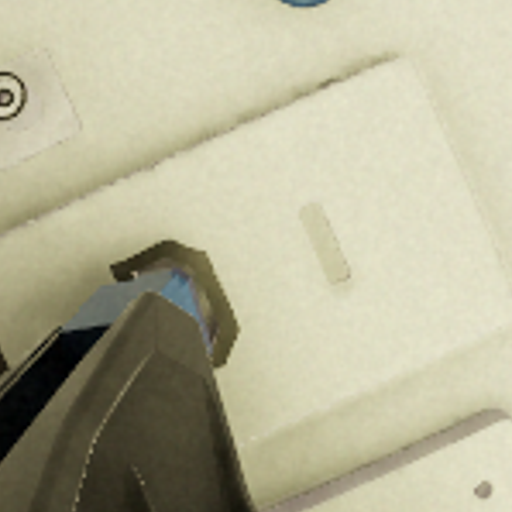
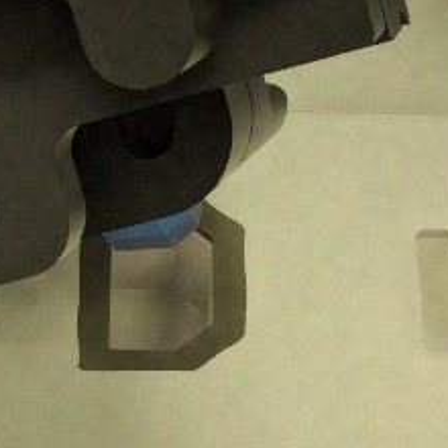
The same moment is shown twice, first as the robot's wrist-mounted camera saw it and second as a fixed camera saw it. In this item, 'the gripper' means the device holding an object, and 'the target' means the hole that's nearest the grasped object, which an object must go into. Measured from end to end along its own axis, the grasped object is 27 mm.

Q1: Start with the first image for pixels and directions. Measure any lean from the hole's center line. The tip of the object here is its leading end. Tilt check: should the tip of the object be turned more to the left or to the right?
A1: left
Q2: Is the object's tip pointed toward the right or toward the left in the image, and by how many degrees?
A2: Toward the right, 15°
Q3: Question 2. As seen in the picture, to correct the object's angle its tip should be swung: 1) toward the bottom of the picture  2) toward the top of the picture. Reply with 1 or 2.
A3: 1
